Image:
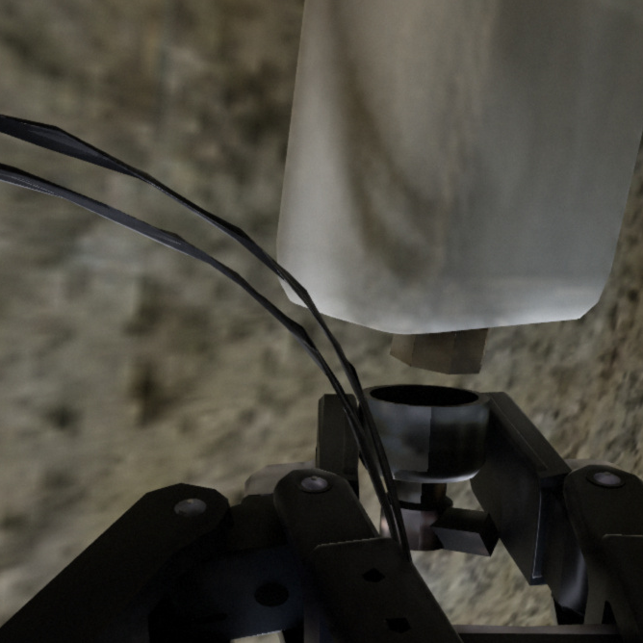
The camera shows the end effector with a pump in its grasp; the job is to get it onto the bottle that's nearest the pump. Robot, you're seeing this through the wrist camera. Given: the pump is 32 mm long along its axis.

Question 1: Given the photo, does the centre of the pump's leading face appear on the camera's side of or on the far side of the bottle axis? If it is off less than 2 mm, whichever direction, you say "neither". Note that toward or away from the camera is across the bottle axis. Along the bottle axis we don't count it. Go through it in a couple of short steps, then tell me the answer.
Leading end at (423, 392), bottle at (436, 359)
Gap along the axis ≈ 3.9 mm
Pushed straight on, it lands at (427, 373)
Its miss has a component of 15.3 px towards the camera
Scale that way ≈ 1.31 px/mm
Offset = 15.3 / 1.31 = 11.7 mm
So: Camera's side
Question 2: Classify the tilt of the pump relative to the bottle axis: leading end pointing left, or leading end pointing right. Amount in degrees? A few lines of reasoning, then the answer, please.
Leading end at (423, 392)
30 mm back along its center line: (414, 536)
If it were straight, that would be at (398, 528)
The difference has a component of 16.8 px right
At about 4.96 px/mm, that's 16.8 / 4.96 = 3.4 mm
Its tail end leans asin(3.4 / 30) = 7° that way, so its leading end points left
So: Left, 7°
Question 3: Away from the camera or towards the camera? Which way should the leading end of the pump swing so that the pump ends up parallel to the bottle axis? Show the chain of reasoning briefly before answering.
Leading end at (423, 392)
30 mm back along its center line: (414, 536)
If it were straight, that would be at (398, 528)
The difference has a component of 6.2 px towards the camera
At about 2.27 px/mm, that's 6.2 / 2.27 = 2.7 mm
Its tail end leans asin(2.7 / 30) = 5° that way, so its leading end points away from the camera
So: Towards
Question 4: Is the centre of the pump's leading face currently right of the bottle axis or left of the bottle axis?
Left
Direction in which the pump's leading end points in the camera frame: [0.04, -0.99, -0.16]
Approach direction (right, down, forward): [0.13, -0.95, -0.27]
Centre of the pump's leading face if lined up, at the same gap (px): (433, 377)
